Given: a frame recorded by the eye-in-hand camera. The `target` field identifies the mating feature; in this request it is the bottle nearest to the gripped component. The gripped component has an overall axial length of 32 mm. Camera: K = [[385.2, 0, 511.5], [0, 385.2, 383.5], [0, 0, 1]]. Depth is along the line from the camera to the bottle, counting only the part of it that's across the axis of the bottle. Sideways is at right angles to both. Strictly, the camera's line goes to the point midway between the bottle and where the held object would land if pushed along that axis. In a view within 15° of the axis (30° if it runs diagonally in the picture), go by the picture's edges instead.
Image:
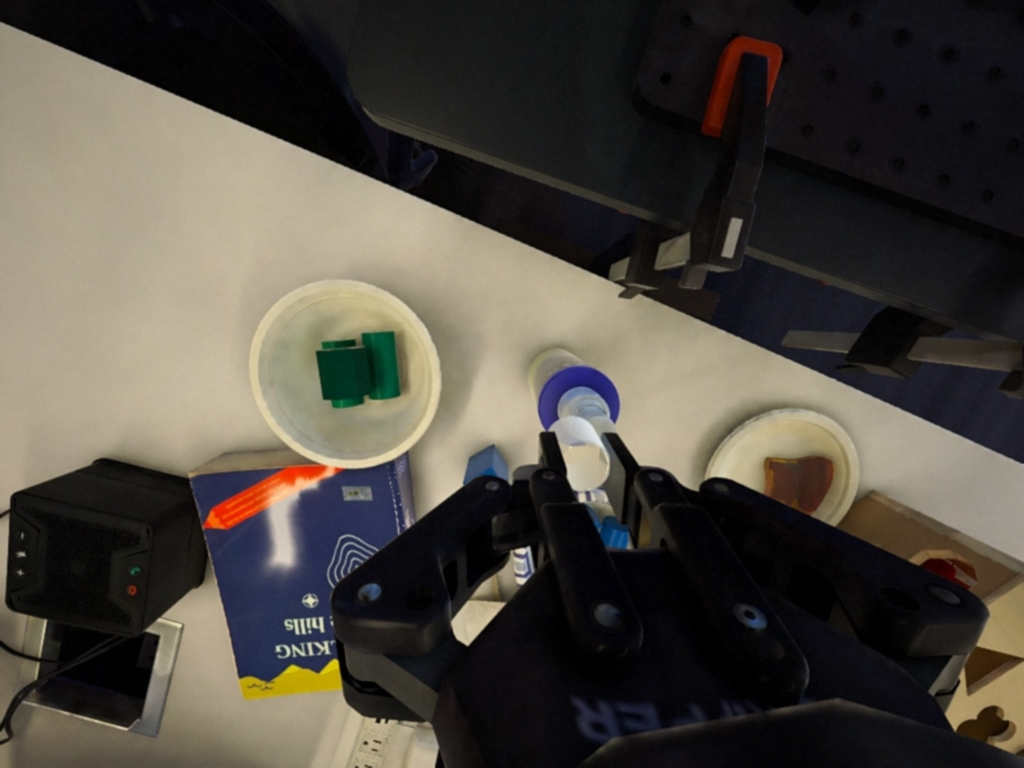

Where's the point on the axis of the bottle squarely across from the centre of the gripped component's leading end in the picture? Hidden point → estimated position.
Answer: (601, 436)

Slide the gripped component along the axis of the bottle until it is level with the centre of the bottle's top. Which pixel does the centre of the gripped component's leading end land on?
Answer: (569, 437)

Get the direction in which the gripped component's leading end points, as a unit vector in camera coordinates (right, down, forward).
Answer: [-0.02, -0.18, 0.98]

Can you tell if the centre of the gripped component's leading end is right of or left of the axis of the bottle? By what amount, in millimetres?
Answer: 13 mm left

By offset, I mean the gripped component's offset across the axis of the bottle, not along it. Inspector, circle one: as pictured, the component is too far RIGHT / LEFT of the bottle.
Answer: Left

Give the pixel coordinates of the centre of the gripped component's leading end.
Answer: (571, 441)

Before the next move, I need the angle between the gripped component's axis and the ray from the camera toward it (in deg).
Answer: 21

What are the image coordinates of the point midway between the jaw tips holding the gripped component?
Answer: (576, 451)

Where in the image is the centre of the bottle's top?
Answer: (599, 432)

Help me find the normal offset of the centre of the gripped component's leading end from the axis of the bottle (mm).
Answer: 15
